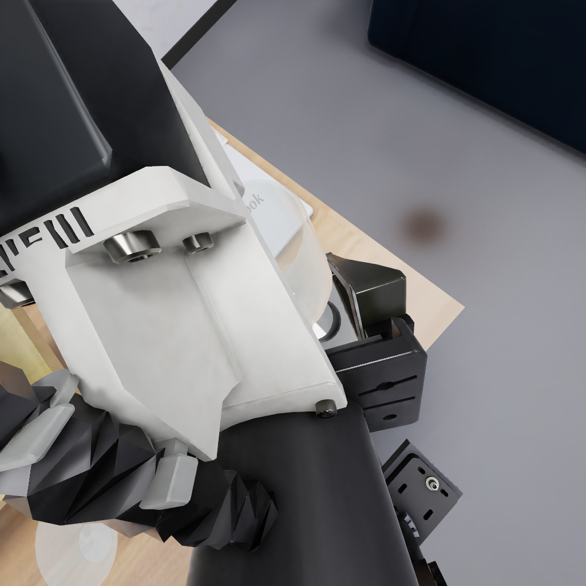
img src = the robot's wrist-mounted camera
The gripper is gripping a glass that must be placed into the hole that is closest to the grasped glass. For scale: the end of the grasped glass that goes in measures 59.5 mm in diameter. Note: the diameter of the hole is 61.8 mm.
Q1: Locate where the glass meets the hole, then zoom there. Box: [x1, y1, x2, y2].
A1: [250, 260, 370, 380]
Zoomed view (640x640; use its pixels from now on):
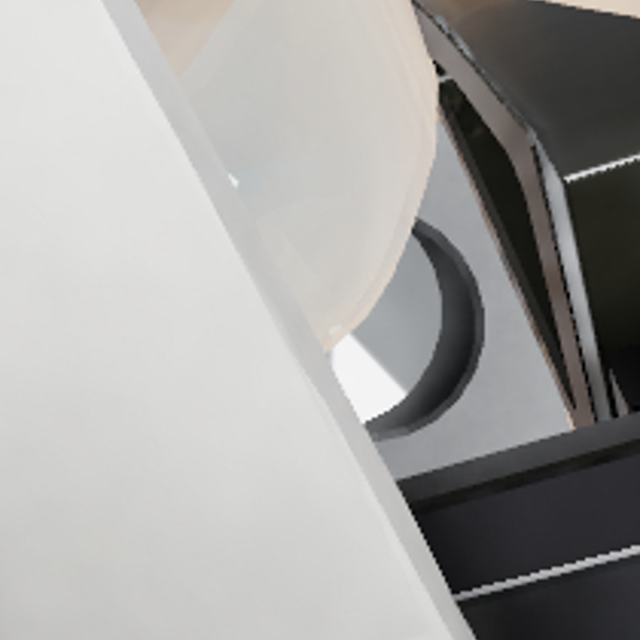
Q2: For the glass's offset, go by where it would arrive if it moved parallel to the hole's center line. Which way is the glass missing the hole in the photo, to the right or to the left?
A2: It's missing it to the left.
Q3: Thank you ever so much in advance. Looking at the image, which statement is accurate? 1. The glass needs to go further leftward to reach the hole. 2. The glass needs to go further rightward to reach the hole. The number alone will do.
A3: 2
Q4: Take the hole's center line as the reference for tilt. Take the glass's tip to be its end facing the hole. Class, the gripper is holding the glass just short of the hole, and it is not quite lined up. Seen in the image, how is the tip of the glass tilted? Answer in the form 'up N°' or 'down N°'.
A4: down 9°
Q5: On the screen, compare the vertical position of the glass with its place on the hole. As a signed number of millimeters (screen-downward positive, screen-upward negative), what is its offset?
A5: -2.8 mm
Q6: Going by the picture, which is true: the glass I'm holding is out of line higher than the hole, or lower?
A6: higher
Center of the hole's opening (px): (364, 321)
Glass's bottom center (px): (322, 309)
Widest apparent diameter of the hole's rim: 240 px
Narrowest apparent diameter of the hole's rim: 234 px
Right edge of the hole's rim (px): (485, 321)
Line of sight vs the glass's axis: 14 deg
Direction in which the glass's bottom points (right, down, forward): [0.24, 0.30, 0.92]
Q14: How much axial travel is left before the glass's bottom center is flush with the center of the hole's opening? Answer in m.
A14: Can't tell exactly when looking along the axis: probably 0.0060 to 0.0360 m. A look from the side would settle it.
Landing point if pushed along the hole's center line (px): (324, 310)
